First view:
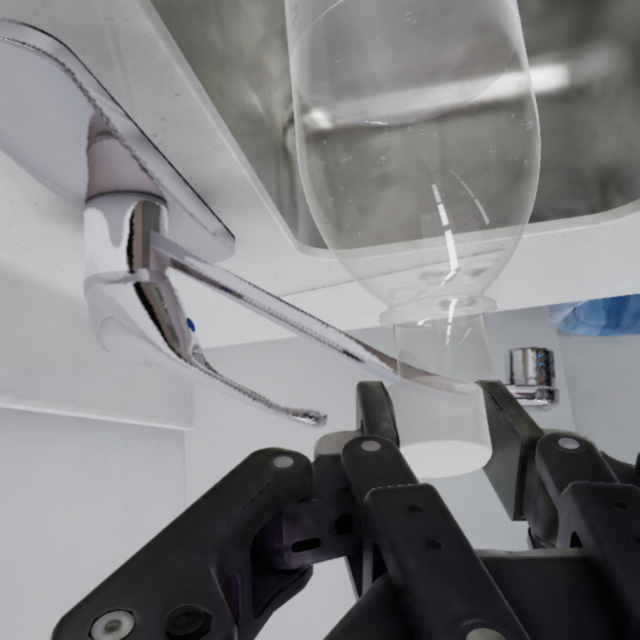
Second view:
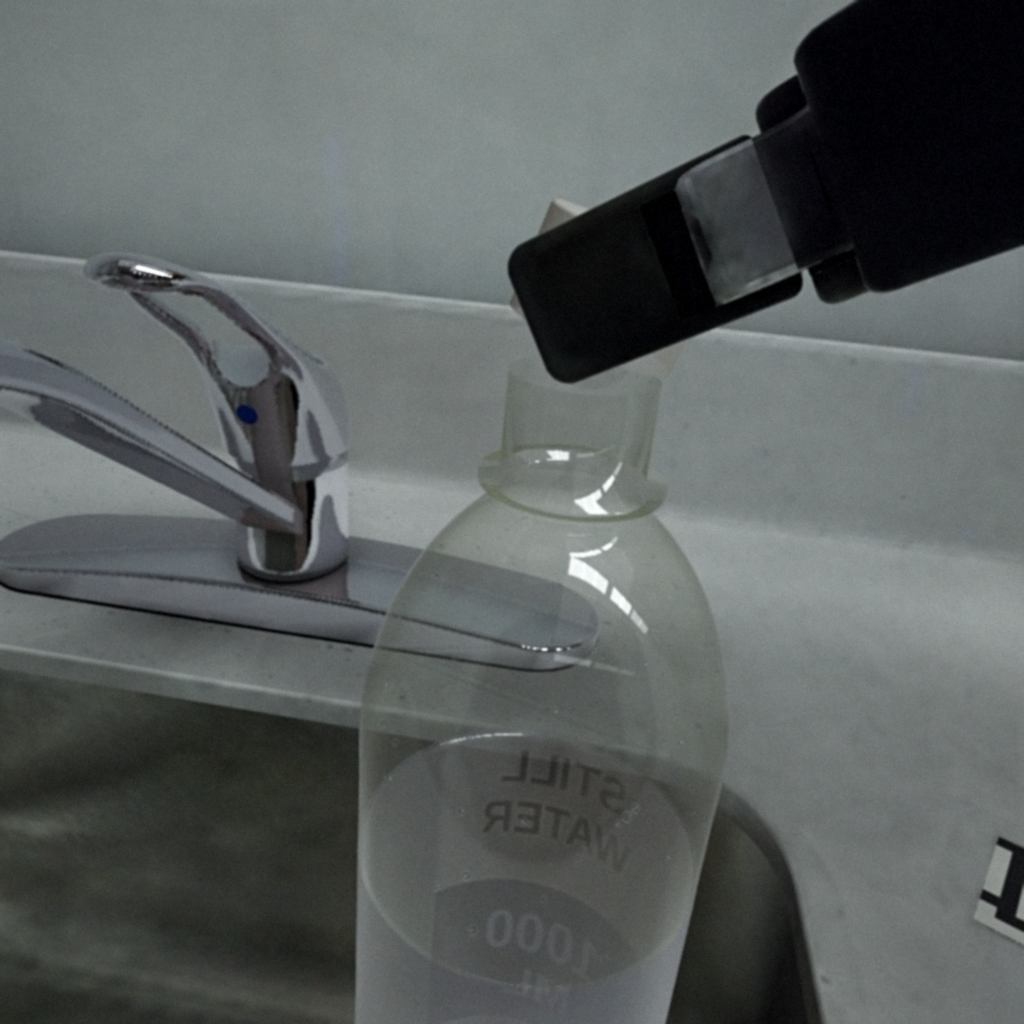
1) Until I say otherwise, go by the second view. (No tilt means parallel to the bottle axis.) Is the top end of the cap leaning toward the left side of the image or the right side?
Right side

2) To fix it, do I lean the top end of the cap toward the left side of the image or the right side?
Left side

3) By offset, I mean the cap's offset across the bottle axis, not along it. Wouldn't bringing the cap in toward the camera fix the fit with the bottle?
Yes
